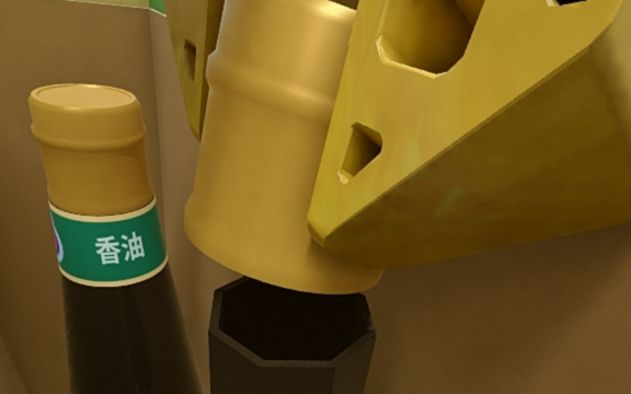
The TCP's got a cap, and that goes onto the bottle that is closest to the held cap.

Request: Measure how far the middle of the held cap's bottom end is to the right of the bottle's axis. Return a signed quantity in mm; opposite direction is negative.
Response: -2.1
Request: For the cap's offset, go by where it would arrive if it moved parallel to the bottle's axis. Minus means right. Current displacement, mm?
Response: 2.1 mm
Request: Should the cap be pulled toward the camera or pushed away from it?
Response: pulled
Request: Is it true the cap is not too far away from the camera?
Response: No
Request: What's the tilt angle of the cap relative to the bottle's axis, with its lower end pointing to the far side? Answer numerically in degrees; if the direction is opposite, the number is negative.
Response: -8.5
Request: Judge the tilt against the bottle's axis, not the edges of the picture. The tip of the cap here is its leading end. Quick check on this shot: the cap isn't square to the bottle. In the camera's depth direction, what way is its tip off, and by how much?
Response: Toward the camera, 8.5°
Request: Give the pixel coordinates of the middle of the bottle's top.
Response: (294, 311)
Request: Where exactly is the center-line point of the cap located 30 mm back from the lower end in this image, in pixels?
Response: (338, 51)
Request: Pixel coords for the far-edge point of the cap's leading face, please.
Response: (288, 214)
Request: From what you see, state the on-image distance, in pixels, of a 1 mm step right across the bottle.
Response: 6.1
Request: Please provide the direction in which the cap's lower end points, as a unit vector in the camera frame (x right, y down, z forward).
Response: [-0.30, 0.85, 0.44]
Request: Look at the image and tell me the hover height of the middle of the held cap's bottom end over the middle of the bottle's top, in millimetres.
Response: 7.7 mm
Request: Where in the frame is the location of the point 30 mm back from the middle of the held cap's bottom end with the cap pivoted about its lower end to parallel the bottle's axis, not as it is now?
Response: (301, 44)
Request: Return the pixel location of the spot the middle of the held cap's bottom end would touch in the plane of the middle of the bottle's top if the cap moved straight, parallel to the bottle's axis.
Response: (284, 282)
